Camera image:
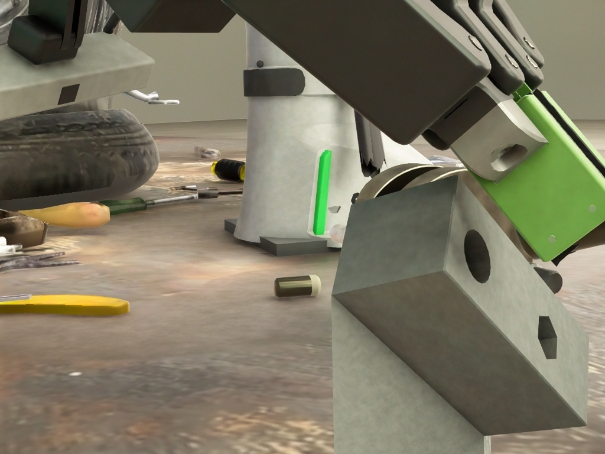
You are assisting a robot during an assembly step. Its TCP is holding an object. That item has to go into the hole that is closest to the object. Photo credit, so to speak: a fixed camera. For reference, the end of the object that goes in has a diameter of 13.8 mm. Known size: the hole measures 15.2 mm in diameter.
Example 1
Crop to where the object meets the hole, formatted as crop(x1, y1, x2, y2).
crop(390, 150, 590, 350)
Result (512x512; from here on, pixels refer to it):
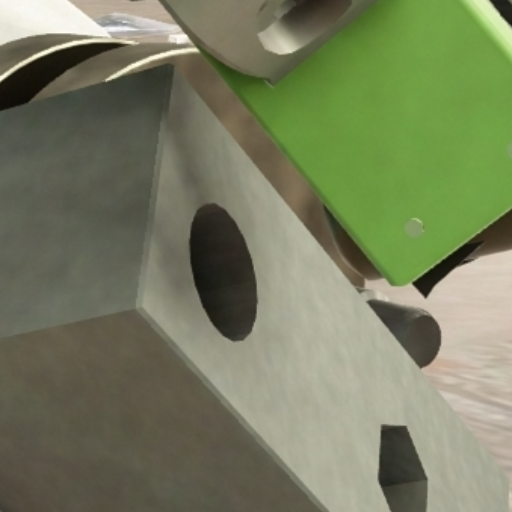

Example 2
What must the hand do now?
Tilt the object's rear end 8.3 degrees to the near side, pivoting on its leading end. Shift the object 2.9 mm toward the bottom of the picture and 9.4 mm to the far side. Then guide it straight in.

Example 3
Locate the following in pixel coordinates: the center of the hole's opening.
[224, 271]

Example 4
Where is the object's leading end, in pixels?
[338, 217]

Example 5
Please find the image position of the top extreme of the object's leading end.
[322, 152]

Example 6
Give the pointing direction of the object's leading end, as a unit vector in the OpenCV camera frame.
[-0.86, 0.23, 0.45]
